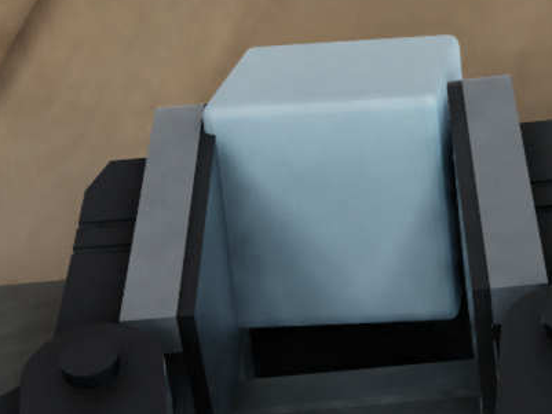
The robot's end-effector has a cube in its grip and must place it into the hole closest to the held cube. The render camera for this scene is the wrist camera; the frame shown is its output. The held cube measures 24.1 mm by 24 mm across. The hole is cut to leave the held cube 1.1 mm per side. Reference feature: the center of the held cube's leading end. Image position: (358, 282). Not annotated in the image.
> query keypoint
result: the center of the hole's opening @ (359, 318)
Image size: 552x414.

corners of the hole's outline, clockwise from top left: (244, 284), (475, 263), (490, 357), (228, 381)
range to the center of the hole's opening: 20.0 cm
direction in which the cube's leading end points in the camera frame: [0.10, 0.96, 0.25]
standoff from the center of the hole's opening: 2.8 mm
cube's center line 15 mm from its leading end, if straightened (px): (344, 150)
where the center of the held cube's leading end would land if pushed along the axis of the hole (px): (360, 306)

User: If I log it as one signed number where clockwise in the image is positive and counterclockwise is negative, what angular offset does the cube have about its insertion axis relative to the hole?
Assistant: 7.7°

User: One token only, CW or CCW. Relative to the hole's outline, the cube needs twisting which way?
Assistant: CCW

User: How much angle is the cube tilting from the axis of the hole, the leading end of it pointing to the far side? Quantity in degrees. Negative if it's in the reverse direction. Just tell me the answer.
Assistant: 0.3

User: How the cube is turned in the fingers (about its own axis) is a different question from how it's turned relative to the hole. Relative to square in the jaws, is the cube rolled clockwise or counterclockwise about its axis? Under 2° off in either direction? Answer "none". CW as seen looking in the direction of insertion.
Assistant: clockwise

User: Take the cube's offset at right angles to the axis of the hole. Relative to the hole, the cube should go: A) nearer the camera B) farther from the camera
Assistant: A
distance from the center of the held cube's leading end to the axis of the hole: 3.3 mm
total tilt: 0.3°
